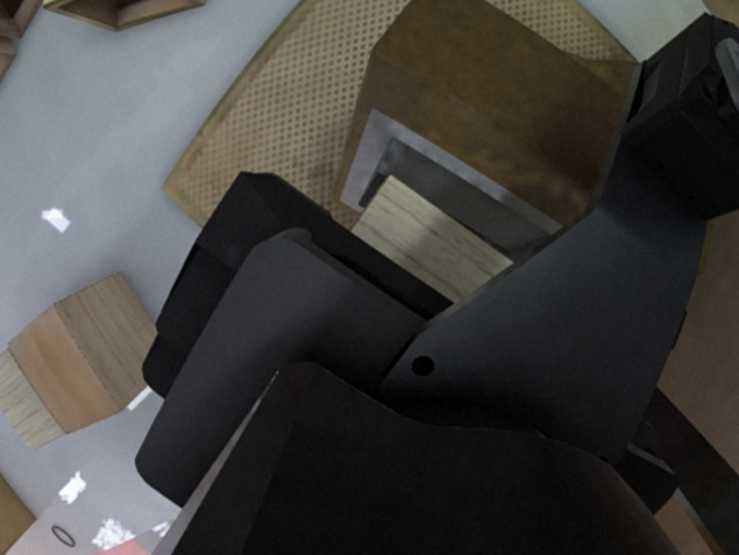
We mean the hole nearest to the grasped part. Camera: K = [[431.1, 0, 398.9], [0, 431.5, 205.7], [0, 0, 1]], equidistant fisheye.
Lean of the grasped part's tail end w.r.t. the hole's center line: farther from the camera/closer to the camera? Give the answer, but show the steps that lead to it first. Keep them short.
Leading end at (450, 256)
10 mm back along its center line: (438, 275)
If it were straight, that would be at (440, 276)
The difference has a component of 0.2 px farther from the camera
At about 0.59 px/mm, that's 0.2 / 0.59 = 0.3 mm
Its tail end leans asin(0.3 / 10) = 2° that way, so its leading end points closer to the camera
Answer: farther

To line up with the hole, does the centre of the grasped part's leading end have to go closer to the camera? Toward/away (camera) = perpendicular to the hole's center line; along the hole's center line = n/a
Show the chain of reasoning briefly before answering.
Leading end at (450, 256), hole at (455, 227)
Gap along the axis ≈ 11.5 mm
Pushed straight in, it lands at (461, 234)
Its miss has a component of 3.3 px farther from the camera
Scale that way ≈ 0.81 px/mm
Offset = 3.3 / 0.81 = 4.1 mm
Answer: yes

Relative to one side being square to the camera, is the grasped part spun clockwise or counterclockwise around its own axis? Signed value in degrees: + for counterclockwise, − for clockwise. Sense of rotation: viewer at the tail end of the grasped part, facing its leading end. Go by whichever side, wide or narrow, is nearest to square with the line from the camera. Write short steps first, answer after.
Across its leading end, its midline runs from (371, 201) to (522, 306)
Square to the camera, that would run from (370, 207) to (530, 305)
So it's rolled about 12° clockwise
Answer: -12
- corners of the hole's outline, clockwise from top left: (392, 135), (588, 258), (493, 284), (357, 204)
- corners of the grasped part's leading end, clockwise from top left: (390, 172), (573, 304), (486, 307), (360, 219)
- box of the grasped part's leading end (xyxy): [360, 172, 573, 307]
